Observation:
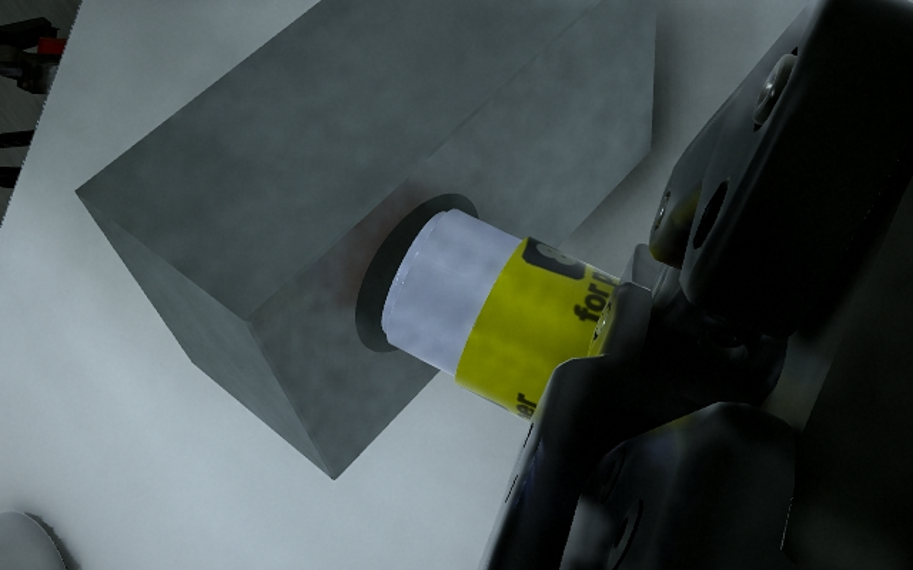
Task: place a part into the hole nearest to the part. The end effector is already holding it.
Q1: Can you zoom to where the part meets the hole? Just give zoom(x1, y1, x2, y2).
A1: zoom(150, 60, 630, 540)
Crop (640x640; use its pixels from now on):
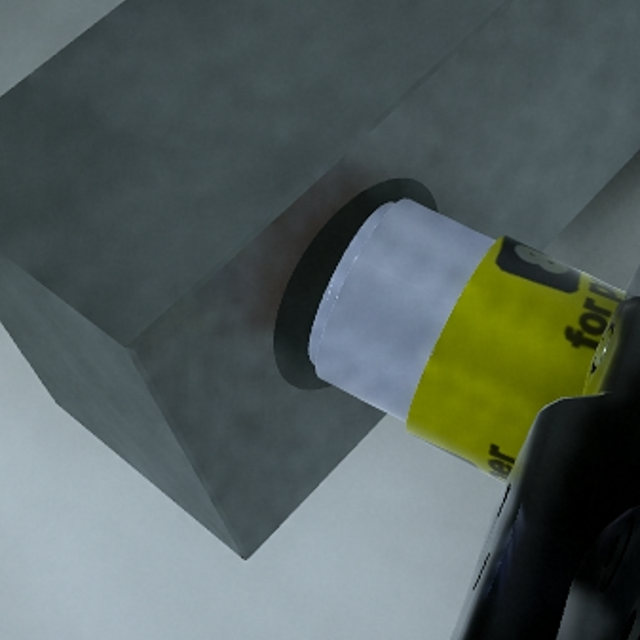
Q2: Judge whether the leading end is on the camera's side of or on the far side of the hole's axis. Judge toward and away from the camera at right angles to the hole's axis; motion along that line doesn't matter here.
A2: Camera's side
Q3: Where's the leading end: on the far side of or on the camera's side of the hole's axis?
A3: Camera's side
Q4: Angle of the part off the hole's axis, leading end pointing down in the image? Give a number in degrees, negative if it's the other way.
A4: 6
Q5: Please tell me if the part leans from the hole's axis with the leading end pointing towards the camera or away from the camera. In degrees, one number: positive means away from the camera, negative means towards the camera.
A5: -18
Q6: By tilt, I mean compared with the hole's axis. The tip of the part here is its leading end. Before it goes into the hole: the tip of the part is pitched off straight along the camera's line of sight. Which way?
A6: Toward the lens
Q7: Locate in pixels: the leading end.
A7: [351, 282]
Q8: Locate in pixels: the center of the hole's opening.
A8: [360, 286]
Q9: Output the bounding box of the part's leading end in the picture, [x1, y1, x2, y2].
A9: [305, 200, 393, 363]
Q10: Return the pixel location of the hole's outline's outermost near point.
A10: [305, 250]
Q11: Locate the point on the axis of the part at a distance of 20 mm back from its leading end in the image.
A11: [484, 347]
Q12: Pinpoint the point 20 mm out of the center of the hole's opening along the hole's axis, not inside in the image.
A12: [467, 355]
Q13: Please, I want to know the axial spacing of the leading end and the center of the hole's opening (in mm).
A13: 4
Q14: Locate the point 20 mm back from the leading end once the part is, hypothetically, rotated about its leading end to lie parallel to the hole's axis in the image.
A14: [465, 355]
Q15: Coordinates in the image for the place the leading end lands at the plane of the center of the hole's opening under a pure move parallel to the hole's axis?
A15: [329, 268]
